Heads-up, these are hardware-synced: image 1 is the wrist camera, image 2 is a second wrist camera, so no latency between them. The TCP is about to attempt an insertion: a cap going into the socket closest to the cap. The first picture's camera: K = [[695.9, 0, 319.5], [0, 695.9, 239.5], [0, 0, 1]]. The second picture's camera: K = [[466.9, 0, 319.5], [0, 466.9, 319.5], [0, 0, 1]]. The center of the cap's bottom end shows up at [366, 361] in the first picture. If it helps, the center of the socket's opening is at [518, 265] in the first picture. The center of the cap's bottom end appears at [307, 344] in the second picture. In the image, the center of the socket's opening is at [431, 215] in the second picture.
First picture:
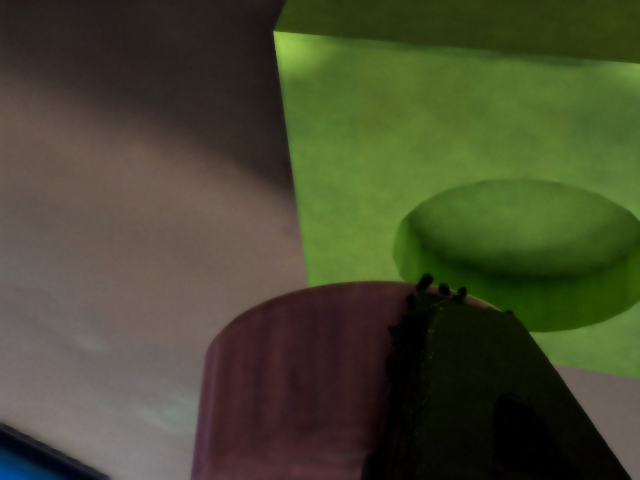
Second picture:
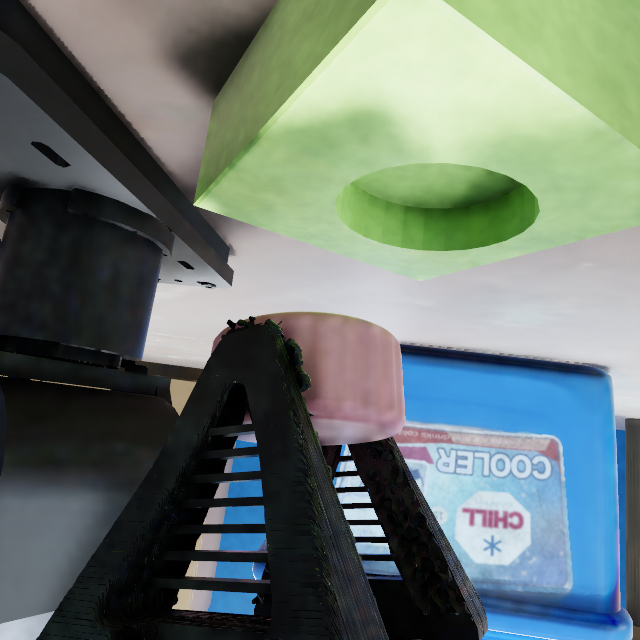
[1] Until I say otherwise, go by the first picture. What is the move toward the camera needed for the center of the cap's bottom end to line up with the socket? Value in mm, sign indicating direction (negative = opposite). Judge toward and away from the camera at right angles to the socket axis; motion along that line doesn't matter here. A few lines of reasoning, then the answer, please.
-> The first picture: leading end at [366, 361], socket at [518, 265]
The second picture: leading end at [307, 344], socket at [431, 215]
Let g be the gap along the axis, d the offset away from the first picture's camera, and s the offset to the right in the first picture
s ≈ -25.5 mm
In the first picture it looks 17.9 mm out along the axis: 0.81 g + 0.59 d + 0.06 s = 17.9
In the second picture it looks -32.4 mm across the axis (right is positive): 0.75 d + 0.66 s = -32.4
Solving: g = 39.1 mm, d = -20.8 mm
Answer: -20.8

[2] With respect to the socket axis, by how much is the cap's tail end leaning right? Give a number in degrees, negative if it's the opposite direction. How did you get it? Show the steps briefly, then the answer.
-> Leading end at [366, 361]
10 mm back along its center line: [369, 418]
If it were straight, that would be at [355, 417]
The difference has a component of 13.9 px right
At about 6.3 px/mm, that's 13.9 / 6.3 = 2.2 mm
Its tail end leans asin(2.2 / 10) = 13° that way, so its leading end points left
Answer: 13

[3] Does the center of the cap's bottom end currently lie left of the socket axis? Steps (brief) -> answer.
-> Leading end at [366, 361], socket at [518, 265]
Gap along the axis ≈ 39.1 mm
Pushed straight in, it lands at [402, 188]
Its miss has a component of 125.1 px left
Scale that way ≈ 4.91 px/mm
Offset = 125.1 / 4.91 = 25.5 mm
Answer: yes

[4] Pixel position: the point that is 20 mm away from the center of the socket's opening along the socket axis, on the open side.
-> [512, 346]

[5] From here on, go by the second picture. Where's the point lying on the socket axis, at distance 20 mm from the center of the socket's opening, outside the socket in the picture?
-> [426, 283]

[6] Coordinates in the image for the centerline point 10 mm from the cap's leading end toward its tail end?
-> [306, 377]

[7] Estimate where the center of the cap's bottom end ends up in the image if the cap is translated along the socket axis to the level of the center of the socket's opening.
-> [323, 219]

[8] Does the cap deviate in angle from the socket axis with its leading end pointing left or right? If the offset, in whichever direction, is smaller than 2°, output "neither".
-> left

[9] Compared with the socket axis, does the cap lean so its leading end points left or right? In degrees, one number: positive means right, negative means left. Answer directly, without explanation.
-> -7
